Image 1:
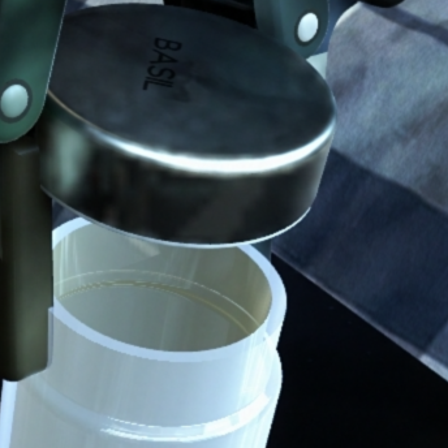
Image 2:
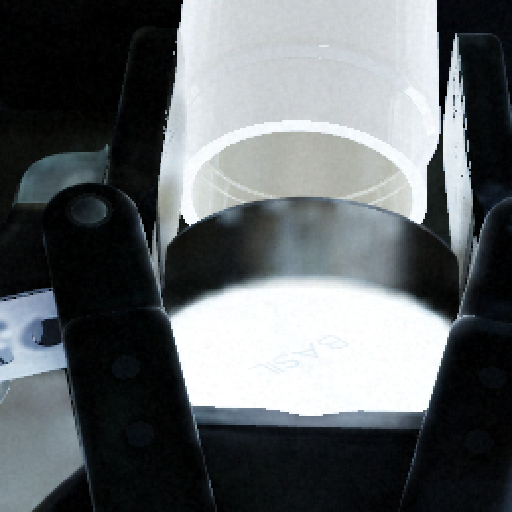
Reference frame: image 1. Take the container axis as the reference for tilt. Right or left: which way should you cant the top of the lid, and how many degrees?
Left, 2 degrees
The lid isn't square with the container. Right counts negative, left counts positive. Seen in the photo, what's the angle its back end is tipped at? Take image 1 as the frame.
-2°
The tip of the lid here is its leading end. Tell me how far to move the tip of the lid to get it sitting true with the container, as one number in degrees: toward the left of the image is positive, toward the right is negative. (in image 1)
-2°
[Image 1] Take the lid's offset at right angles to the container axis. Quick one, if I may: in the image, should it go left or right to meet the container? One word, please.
right
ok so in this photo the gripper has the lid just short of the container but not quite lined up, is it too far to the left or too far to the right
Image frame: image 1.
too far to the left
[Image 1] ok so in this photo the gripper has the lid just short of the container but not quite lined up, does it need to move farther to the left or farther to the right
farther to the right
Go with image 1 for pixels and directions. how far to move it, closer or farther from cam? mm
closer, 4.6 mm
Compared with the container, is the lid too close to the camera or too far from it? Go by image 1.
Too far
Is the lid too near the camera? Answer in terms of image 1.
No
